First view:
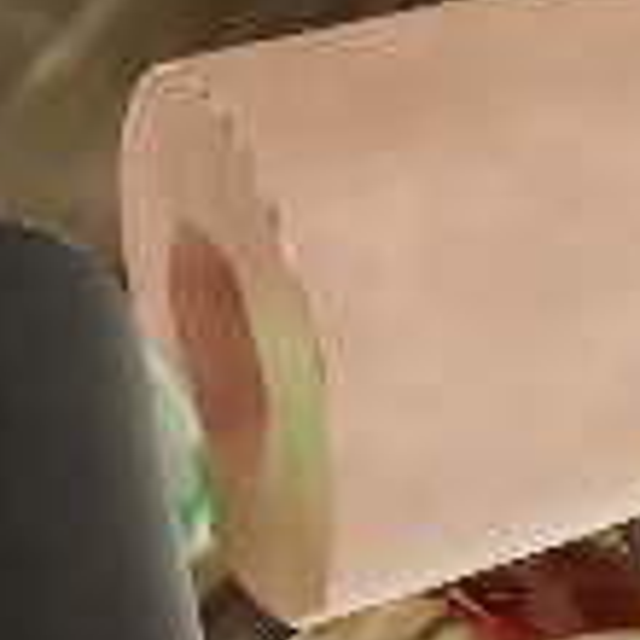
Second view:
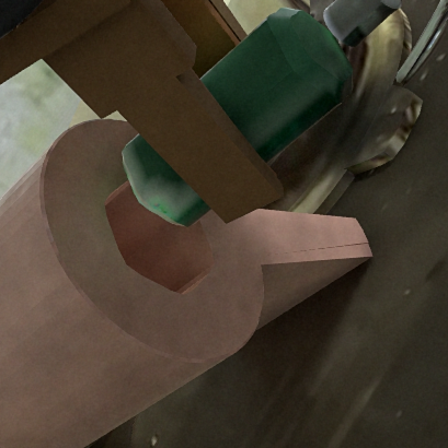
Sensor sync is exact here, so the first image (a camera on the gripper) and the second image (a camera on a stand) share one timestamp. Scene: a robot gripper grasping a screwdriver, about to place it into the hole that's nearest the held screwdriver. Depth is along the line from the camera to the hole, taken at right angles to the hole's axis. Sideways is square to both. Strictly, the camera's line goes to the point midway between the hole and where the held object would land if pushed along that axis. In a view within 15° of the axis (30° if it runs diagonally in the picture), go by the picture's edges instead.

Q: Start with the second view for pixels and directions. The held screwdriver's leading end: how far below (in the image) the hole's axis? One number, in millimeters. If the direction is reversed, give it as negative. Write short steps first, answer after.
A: Leading end at (156, 188), hole at (161, 233)
Gap along the axis ≈ 6.4 mm
Pushed straight in, it lands at (139, 202)
Its miss has a component of 37.6 px toward the top of the picture
Scale that way ≈ 4.43 px/mm
Offset = 37.6 / 4.43 = 8.5 mm
Answer: -8.5
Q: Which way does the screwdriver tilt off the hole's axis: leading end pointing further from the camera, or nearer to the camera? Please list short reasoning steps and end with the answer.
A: If it were straight, the screwdriver would be seen about 52° from end-on
It's seen about 57° from end-on
Its back end leans 57 - 52 = 5° further from the camera, so its leading end points nearer to the camera
Answer: nearer
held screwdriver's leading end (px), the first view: (186, 434)
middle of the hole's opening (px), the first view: (215, 349)
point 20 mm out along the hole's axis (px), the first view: (38, 393)
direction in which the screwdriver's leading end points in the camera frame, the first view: [0.93, -0.23, 0.29]
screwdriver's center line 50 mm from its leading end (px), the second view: (321, 44)
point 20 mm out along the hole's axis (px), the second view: (217, 187)
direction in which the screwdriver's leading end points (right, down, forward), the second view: [-0.64, 0.51, 0.57]
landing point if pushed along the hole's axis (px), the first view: (242, 419)
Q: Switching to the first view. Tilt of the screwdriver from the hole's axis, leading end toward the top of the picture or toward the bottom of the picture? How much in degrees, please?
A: up, 3 deg
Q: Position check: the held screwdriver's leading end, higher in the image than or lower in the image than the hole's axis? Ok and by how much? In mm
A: lower, 8.0 mm
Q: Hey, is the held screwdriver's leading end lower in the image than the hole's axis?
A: yes
